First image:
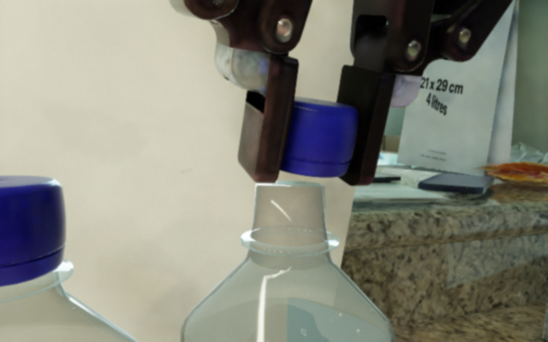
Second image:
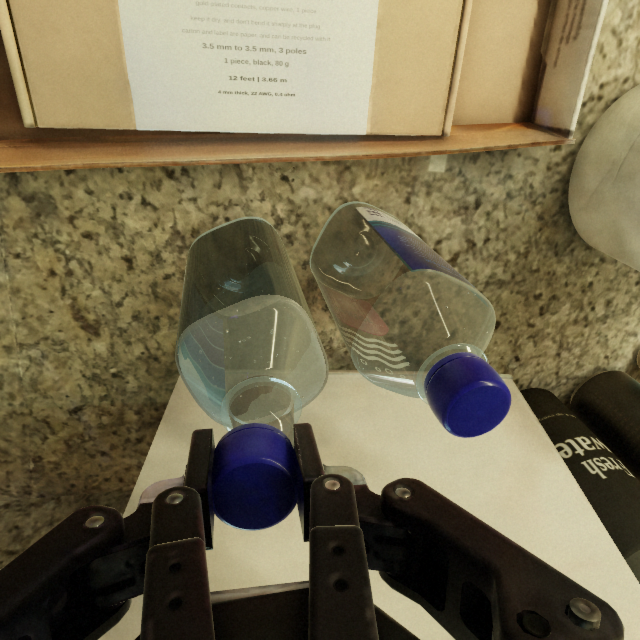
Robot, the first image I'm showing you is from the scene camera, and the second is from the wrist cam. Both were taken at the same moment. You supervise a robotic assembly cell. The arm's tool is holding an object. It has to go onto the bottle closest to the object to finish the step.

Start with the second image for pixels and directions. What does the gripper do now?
Swing the object's back end 2.7° to the right and 10.3° further from the camera, pivoting on its leading end. Shift the object 4.9 mm to the right. Then guide it straight on.

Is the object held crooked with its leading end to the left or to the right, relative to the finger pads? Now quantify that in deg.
0.5° right
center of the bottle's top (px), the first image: (290, 184)
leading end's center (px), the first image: (304, 166)
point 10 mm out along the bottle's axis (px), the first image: (291, 154)
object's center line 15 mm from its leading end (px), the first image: (311, 121)
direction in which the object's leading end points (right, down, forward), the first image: [-0.14, 0.96, 0.24]
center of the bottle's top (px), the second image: (266, 442)
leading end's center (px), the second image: (254, 456)
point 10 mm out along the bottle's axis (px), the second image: (268, 462)
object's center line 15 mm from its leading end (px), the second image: (254, 483)
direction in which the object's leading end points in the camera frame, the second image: [-0.14, -0.33, 0.93]
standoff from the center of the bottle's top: 6.1 mm
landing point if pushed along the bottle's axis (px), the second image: (252, 444)
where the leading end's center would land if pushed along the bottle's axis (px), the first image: (303, 184)

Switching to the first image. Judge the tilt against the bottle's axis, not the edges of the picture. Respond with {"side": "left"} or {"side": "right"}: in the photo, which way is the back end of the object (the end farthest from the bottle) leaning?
{"side": "right"}
